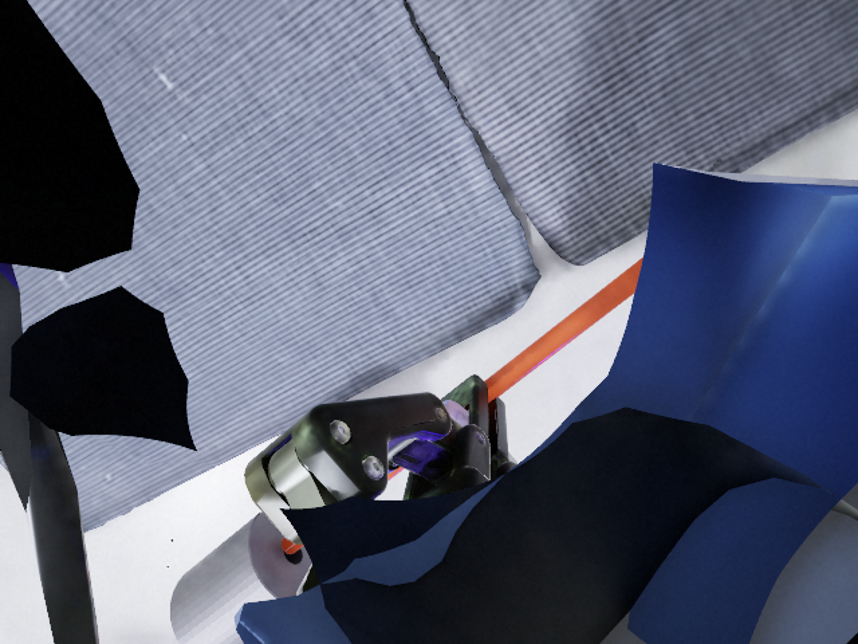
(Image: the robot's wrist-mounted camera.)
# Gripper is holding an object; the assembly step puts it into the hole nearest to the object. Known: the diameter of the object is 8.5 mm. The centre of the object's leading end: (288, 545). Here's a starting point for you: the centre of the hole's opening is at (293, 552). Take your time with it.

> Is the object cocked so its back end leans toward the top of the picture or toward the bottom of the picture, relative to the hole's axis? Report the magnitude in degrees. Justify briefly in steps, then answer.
Leading end at (288, 545)
50 mm back along its center line: (362, 488)
If it were straight, that would be at (362, 489)
The difference has a component of 0.3 px toward the top of the picture
At about 2.31 px/mm, that's 0.3 / 2.31 = 0.1 mm
Its back end leans asin(0.1 / 50) = 0° that way
So: 0°

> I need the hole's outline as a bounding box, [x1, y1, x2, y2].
[283, 541, 302, 564]

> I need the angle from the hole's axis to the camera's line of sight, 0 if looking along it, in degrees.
48

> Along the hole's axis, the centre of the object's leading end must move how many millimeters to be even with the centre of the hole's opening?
1.5 mm

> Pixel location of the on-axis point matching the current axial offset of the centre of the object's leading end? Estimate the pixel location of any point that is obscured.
(295, 551)

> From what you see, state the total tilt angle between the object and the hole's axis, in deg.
0
